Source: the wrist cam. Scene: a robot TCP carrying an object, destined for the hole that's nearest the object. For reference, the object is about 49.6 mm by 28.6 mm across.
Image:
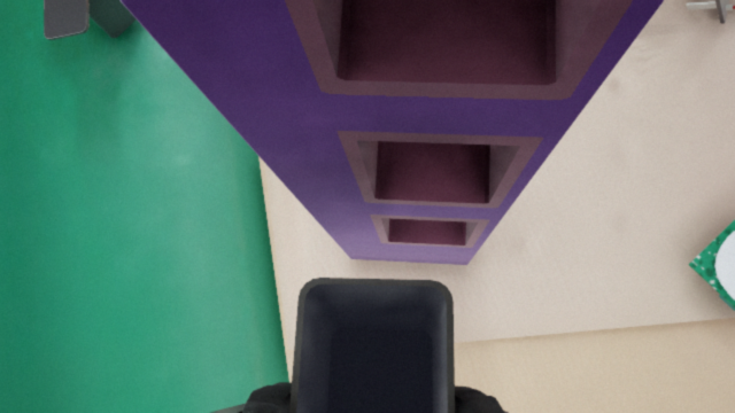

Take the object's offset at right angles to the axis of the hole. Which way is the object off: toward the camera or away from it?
Away from the camera, 2 mm.
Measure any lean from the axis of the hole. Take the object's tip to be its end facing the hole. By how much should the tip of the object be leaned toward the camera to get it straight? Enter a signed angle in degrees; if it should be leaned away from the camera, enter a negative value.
9°
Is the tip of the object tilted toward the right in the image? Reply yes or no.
no
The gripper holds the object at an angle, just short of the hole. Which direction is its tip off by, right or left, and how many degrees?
Left, 2 degrees
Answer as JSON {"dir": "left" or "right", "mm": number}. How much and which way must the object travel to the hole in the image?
{"dir": "right", "mm": 11}
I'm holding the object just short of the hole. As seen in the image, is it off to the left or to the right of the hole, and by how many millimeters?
To the left, 11 mm
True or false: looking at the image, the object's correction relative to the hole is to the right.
True
